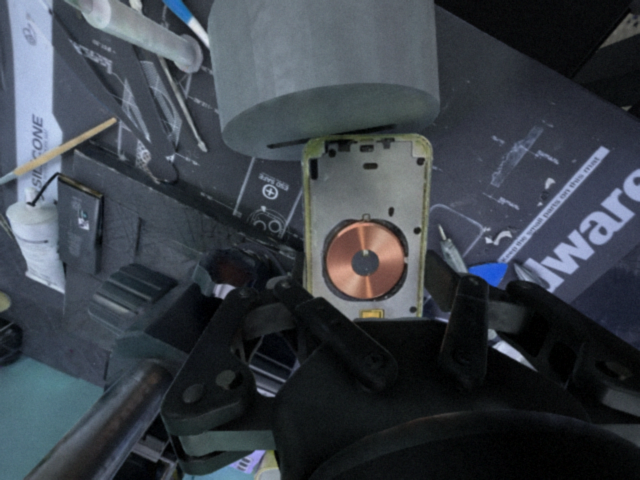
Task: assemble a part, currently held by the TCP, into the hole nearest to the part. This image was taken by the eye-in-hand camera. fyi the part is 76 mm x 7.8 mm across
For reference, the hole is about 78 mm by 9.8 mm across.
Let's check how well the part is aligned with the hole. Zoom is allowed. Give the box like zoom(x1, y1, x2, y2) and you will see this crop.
zoom(160, 20, 520, 380)
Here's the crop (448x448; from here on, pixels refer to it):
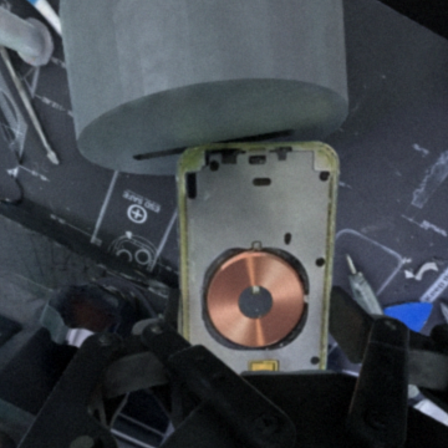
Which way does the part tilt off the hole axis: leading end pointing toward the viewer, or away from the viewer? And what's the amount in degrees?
toward, 5°
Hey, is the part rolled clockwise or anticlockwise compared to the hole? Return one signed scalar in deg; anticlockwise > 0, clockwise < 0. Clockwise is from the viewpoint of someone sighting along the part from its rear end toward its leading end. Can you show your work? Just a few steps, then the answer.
Across its leading end, its midline runs from [191, 144] to [324, 141]
Matched to the hole, that would run from [192, 146] to [327, 139]
So it's rolled about 9° clockwise
Answer: -9
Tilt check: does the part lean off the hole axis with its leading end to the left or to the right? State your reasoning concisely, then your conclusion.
Leading end at [257, 142]
50 mm back along its center line: [255, 251]
If it were straight, that would be at [267, 251]
The difference has a component of 11.1 px to the left
At about 2.11 px/mm, that's 11.1 / 2.11 = 5.3 mm
Its rear end leans asin(5.3 / 50) = 6° that way, so its leading end points to the right
Answer: right
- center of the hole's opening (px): [210, 145]
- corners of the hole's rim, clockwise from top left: [129, 156], [296, 128], [293, 135], [137, 160]
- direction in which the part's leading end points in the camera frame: [-0.02, -0.98, -0.20]
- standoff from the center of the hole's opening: 2.7 mm
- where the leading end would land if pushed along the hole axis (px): [257, 136]
